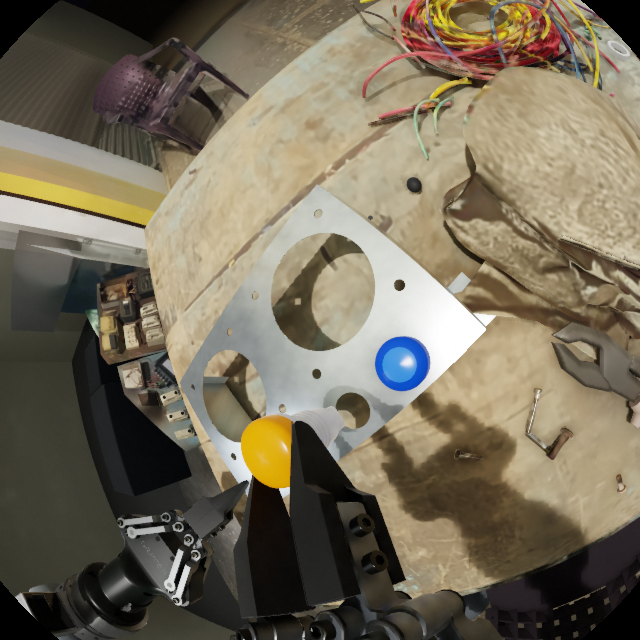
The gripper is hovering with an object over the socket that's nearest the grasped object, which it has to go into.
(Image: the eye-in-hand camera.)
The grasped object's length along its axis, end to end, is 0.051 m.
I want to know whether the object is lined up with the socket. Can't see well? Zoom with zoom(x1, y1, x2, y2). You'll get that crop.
zoom(240, 340, 390, 490)
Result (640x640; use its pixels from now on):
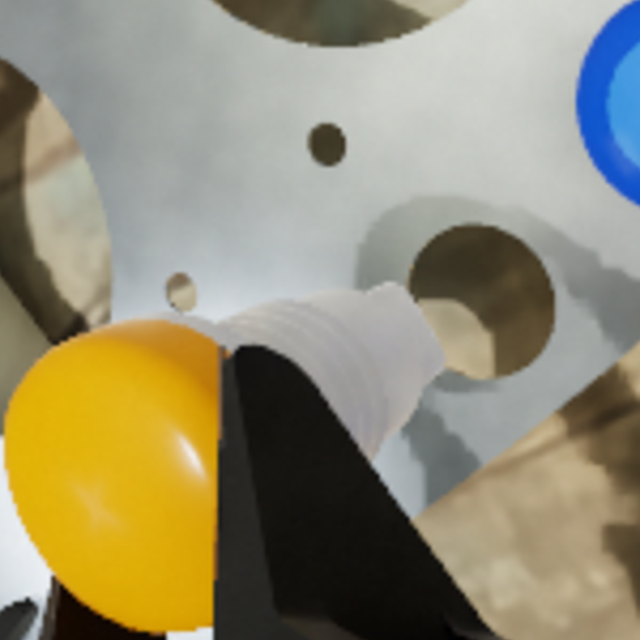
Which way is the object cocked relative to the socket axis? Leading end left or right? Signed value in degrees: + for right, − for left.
0
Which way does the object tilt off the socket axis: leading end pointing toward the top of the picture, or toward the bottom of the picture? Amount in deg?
Up, 1°
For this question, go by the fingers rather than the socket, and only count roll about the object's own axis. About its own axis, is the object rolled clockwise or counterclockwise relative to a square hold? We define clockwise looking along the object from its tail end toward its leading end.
Clockwise
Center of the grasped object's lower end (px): (385, 343)
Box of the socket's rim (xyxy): [405, 224, 555, 379]
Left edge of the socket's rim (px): (405, 293)
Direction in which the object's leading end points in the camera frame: [0.48, 0.03, 0.88]
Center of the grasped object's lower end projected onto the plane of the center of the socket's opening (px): (473, 293)
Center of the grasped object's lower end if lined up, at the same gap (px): (391, 355)
